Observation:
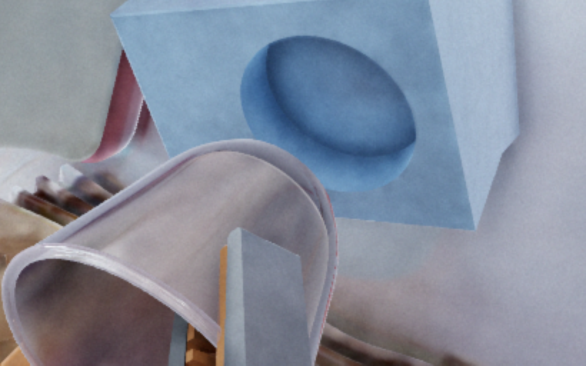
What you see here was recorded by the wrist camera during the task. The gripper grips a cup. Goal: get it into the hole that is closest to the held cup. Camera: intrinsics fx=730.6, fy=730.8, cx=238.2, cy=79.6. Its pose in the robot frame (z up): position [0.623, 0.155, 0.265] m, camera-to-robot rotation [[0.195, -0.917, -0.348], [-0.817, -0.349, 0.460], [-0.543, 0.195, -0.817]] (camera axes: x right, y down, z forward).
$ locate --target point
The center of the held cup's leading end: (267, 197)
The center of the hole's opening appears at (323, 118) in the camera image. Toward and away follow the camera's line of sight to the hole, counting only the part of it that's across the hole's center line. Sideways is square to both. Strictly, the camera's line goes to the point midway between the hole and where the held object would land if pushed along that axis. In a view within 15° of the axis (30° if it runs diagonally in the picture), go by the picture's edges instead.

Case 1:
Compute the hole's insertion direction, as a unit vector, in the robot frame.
[0.32, 0.14, -0.94]
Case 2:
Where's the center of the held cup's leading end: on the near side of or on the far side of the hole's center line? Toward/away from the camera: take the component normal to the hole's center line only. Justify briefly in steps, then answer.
Leading end at (267, 197), hole at (323, 118)
Gap along the axis ≈ 33.2 mm
Pushed straight in, it lands at (315, 127)
Its miss has a component of 12.8 px to the far side
Scale that way ≈ 2.45 px/mm
Offset = 12.8 / 2.45 = 5.2 mm
Final answer: far side
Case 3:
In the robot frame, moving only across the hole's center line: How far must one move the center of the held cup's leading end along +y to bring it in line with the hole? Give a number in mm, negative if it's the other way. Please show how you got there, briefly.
Move right ≈ 0.4 mm, along [-0.31, -0.92, -0.24]
Move to the far side ≈ -5.2 mm, along [-0.90, 0.36, -0.25]
y: 0.4 × -0.92 + -5.2 × 0.36 = -2.2 mm
Final answer: -2.2
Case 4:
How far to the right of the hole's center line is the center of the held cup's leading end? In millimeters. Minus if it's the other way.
-0.4
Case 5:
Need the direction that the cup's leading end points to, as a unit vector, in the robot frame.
[0.31, 0.11, -0.94]
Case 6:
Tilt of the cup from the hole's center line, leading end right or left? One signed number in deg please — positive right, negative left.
1
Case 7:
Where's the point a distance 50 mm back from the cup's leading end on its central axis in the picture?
(165, 338)
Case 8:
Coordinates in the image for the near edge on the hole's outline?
(366, 55)
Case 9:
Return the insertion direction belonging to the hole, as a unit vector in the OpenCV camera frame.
[0.46, -0.52, 0.72]
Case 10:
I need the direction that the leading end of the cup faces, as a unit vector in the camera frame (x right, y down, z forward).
[0.48, -0.51, 0.72]
